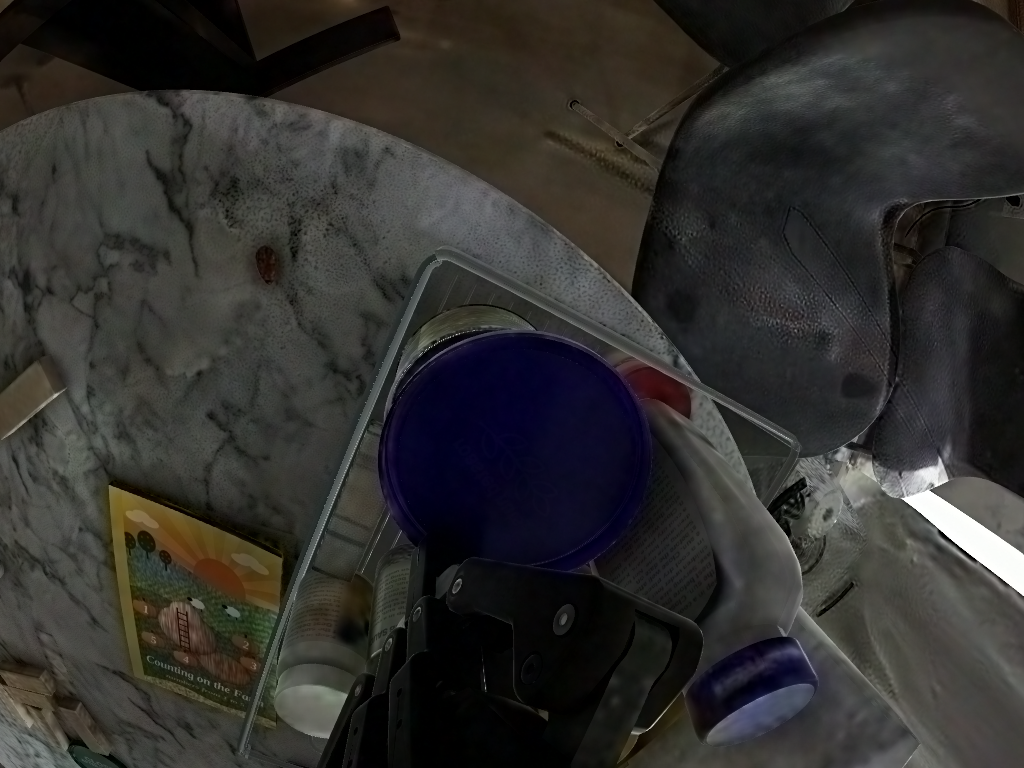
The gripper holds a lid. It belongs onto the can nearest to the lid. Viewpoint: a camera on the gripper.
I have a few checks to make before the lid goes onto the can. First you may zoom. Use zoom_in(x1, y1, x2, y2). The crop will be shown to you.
zoom_in(300, 200, 770, 670)
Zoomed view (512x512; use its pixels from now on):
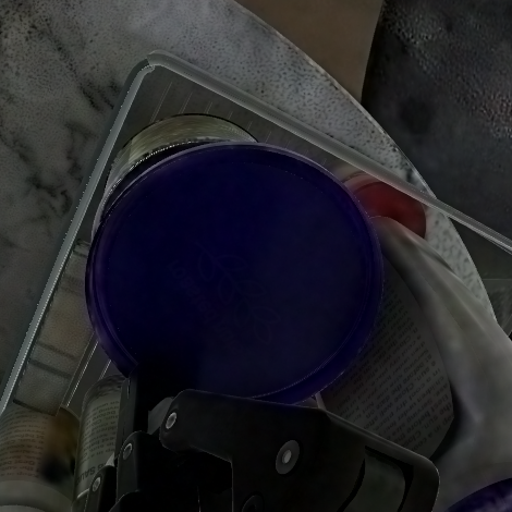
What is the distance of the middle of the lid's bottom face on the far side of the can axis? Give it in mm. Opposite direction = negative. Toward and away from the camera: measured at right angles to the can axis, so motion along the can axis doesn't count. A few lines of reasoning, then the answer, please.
Leading end at (234, 284), can at (204, 249)
Gap along the axis ≈ 47.9 mm
Pushed straight on, it lands at (216, 230)
Its miss has a component of 15.4 px to the near side
Scale that way ≈ 2.47 px/mm
Offset = 15.4 / 2.47 = 6.2 mm
Answer: -6.2
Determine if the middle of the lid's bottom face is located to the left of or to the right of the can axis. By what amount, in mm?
6.3 mm right
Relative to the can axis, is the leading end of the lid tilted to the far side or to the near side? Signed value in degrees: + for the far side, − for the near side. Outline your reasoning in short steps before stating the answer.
If it were straight, the lid would be seen about 27° from end-on
It's seen about 24° from end-on
Its tail end leans 27 - 24 = 3° to the near side, so its leading end points to the far side
Answer: 3
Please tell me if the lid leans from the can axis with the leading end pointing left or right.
Right
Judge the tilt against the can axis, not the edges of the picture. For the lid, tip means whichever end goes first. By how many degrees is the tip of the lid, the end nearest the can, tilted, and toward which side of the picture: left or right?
3° to the right
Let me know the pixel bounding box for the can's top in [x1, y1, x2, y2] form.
[91, 137, 315, 347]
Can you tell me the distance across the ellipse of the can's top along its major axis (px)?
225
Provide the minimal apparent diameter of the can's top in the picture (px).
207
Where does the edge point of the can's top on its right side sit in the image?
(313, 217)
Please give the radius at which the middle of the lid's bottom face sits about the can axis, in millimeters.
8.8
